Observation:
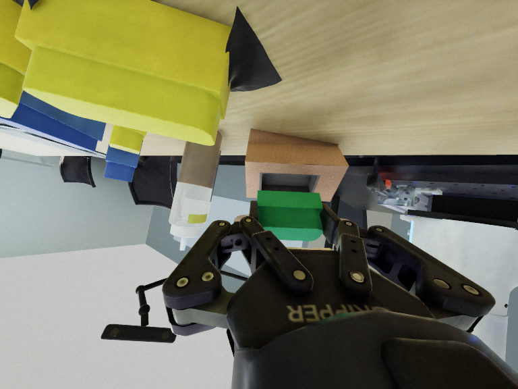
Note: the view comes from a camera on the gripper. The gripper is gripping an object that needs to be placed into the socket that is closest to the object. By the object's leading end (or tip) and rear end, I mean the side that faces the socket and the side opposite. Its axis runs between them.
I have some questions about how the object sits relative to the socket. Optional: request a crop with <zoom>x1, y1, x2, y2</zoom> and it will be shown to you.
<zoom>210, 110, 330, 230</zoom>
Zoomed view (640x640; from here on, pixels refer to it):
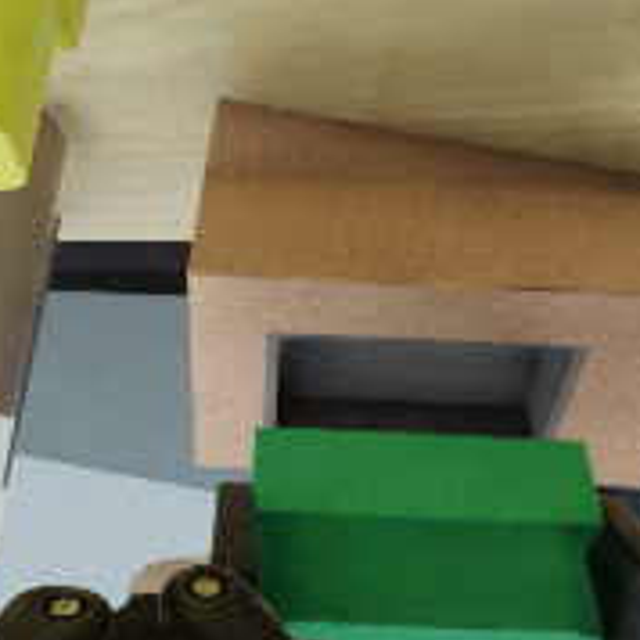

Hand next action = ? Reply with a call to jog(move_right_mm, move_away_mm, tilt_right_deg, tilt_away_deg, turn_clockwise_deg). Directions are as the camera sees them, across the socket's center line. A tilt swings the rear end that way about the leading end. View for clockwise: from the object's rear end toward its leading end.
jog(3.7, 7.3, 1, -6, 0)

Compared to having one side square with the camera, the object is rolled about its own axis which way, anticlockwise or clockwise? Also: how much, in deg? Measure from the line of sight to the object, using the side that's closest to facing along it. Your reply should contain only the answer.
clockwise, 12.2 deg
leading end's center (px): (407, 481)
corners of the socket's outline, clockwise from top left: (279, 337), (575, 350), (536, 454), (273, 441)
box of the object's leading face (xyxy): [250, 426, 587, 529]
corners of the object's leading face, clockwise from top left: (254, 426), (587, 441), (539, 529), (250, 517)
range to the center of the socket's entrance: 20.6 cm
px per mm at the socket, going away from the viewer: 3.1
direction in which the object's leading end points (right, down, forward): [0.03, -0.79, 0.61]
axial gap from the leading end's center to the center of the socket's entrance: 31.5 mm
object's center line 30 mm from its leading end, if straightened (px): (420, 607)
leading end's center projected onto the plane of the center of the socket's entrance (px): (396, 377)
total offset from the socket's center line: 8.2 mm
